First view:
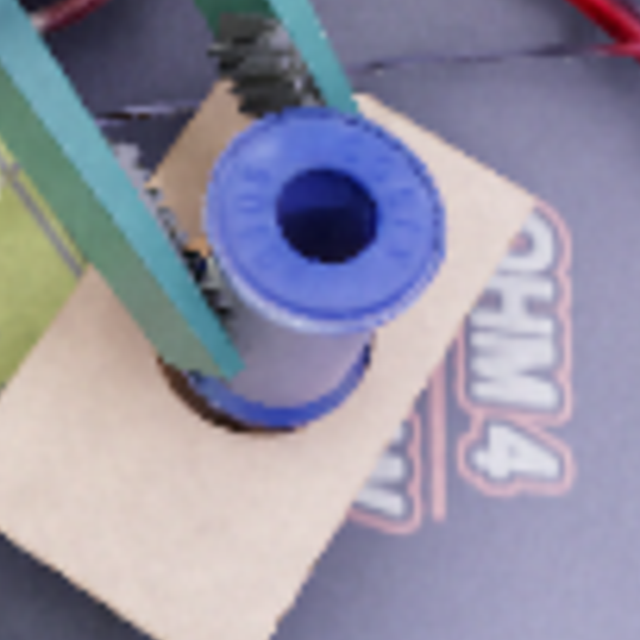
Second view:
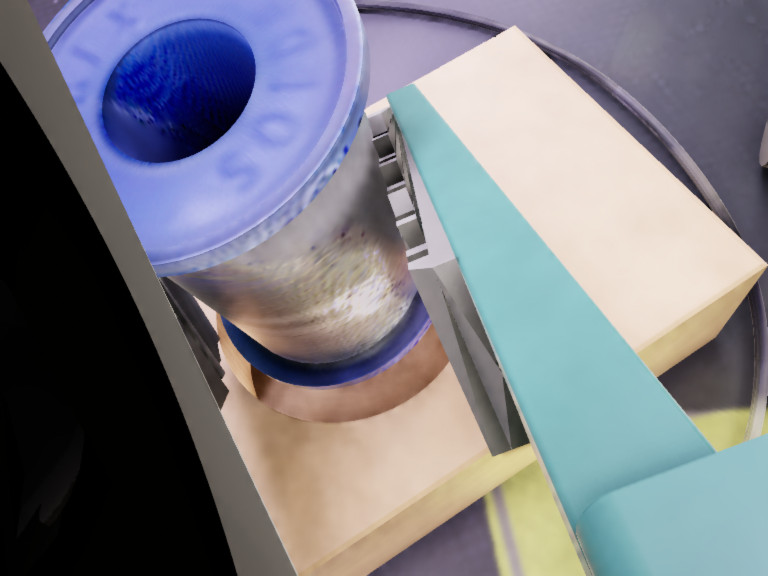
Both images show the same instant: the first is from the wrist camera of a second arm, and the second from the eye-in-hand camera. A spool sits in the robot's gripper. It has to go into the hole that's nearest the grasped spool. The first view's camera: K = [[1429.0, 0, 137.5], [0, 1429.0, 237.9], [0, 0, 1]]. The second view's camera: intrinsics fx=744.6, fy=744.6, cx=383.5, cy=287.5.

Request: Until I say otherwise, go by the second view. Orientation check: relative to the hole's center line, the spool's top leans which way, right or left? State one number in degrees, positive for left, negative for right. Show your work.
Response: Lower end at (332, 273)
50 mm back along its center line: (185, 97)
If it were straight, that would be at (255, 50)
The difference has a component of 81.0 px left
At about 9.48 px/mm, that's 81.0 / 9.48 = 8.5 mm
Its top leans asin(8.5 / 50) = 10° that way, so its lower end points right
=> 10

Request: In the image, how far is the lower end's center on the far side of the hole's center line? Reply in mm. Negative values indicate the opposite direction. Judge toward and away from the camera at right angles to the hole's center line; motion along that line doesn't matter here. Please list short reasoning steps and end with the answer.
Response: The second view: lower end at (332, 273), hole at (341, 298)
The first view: lower end at (271, 331), hole at (259, 326)
Let g be the gap along the axis, d the offset away from the second view's camera, and s the offset to the right in the second view
s ≈ -0.2 mm
In the second view it looks 4.4 mm out along the axis: 0.47 g + 0.88 d = 4.4
In the first view it looks 2.5 mm across the axis (right is positive): 0.91 d - 0.42 s = 2.5
Solving: g = 4.4 mm, d = 2.7 mm
=> 2.7

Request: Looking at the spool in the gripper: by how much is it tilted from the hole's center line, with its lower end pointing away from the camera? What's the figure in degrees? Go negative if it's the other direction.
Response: 3
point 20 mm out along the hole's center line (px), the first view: (268, 304)
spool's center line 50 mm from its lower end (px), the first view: (326, 223)
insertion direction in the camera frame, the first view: [0.00, 0.27, 0.96]
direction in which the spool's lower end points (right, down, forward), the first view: [-0.09, 0.41, 0.91]
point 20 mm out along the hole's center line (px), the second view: (321, 236)
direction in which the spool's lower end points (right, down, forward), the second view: [0.25, 0.35, 0.90]
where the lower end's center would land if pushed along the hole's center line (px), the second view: (336, 285)
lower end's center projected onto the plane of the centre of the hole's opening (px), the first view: (269, 335)
